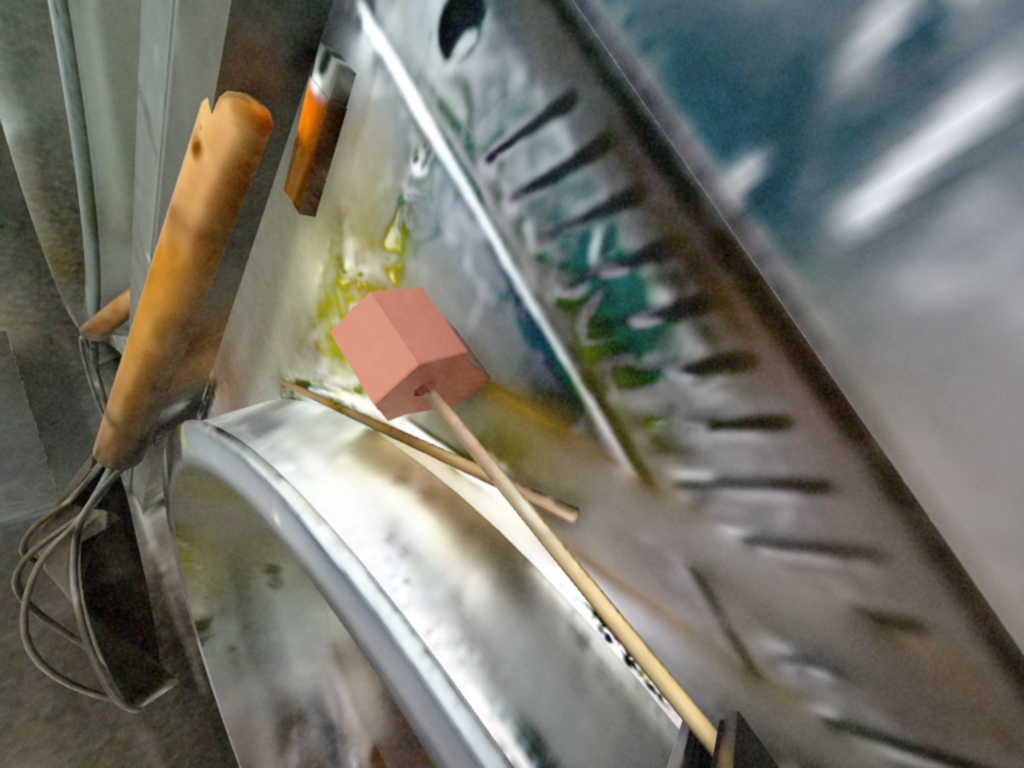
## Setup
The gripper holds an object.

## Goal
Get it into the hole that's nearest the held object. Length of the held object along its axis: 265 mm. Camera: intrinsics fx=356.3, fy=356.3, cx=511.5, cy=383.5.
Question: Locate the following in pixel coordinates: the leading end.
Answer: x=429, y=392
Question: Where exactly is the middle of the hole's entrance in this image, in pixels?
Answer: x=426, y=387
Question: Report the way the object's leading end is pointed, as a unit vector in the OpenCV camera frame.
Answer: [-0.65, -0.74, 0.17]
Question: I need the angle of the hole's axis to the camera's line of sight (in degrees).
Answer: 69°
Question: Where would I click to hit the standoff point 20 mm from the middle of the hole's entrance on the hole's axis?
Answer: x=457, y=435
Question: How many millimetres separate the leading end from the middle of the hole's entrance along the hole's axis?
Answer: 2 mm
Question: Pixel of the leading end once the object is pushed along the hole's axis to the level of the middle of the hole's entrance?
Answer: x=426, y=388
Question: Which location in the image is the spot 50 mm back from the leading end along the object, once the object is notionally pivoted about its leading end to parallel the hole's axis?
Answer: x=512, y=518
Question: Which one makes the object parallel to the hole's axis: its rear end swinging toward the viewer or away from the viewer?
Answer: Toward
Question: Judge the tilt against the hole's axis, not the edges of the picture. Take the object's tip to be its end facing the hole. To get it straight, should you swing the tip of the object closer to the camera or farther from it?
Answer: farther
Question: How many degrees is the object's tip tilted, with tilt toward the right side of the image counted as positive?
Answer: -6°
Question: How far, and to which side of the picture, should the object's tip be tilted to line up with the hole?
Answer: 6° to the right
